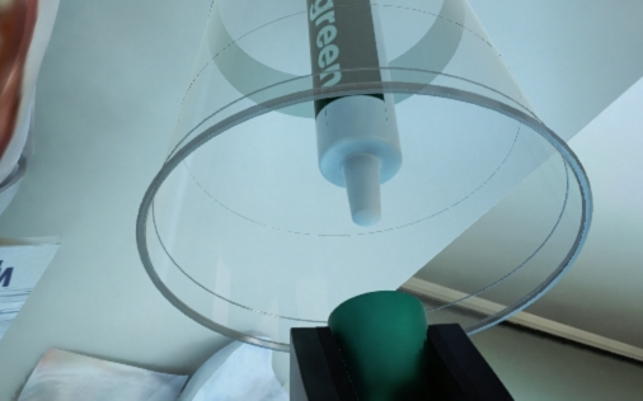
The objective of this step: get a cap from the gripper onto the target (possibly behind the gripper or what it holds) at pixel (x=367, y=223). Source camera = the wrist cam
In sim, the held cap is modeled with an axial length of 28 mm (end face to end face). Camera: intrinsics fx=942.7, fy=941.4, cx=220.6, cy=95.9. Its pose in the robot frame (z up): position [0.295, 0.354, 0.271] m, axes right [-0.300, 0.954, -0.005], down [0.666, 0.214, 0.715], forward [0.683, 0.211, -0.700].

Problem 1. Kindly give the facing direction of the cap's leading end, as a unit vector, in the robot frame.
[-0.03, -0.01, -1.00]
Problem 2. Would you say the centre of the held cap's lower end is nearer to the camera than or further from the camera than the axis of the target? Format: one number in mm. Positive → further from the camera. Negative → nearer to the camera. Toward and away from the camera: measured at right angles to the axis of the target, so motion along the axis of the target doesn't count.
-8.1
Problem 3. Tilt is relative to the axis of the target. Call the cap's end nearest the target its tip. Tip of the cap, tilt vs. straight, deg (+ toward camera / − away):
2°
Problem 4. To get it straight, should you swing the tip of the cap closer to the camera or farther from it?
farther
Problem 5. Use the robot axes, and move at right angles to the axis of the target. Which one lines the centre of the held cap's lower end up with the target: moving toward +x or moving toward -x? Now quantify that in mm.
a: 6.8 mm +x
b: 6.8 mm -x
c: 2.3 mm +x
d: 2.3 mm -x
a
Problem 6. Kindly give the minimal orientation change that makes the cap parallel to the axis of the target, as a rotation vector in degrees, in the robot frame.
[0, -2, 0]
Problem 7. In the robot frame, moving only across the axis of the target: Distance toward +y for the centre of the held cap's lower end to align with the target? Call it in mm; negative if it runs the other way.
4.4
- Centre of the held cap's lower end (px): (375,313)
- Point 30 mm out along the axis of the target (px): (384,358)
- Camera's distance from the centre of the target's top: 19.4 cm
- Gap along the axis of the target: 25.6 mm
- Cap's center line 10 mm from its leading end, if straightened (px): (381,365)
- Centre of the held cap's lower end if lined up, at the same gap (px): (382,336)
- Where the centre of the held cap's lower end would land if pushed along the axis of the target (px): (360,199)
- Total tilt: 2 deg
